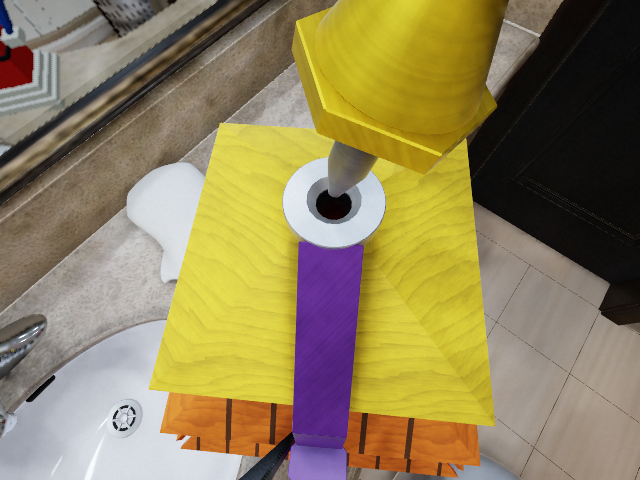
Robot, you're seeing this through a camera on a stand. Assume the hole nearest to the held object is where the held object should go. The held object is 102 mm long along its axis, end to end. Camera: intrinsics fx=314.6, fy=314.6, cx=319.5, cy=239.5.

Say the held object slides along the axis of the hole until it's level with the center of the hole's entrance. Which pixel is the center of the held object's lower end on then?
(333, 205)
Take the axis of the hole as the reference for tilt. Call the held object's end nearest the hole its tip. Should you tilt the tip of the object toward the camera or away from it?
away
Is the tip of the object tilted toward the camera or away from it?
toward
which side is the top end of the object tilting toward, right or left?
right
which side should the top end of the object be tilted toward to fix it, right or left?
left
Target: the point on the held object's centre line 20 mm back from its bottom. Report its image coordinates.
(360, 140)
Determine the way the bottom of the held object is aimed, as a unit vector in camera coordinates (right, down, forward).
[-0.23, 0.38, 0.89]
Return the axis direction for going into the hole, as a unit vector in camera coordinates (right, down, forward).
[0.01, 0.38, 0.93]
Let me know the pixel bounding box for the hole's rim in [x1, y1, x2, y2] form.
[308, 177, 359, 222]
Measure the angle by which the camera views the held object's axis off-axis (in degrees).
36
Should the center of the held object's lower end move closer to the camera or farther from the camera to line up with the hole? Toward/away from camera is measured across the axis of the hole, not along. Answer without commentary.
farther
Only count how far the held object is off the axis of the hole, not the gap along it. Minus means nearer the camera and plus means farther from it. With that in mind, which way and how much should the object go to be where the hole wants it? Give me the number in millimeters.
+1.9 mm
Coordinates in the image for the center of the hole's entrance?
(334, 199)
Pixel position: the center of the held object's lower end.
(334, 191)
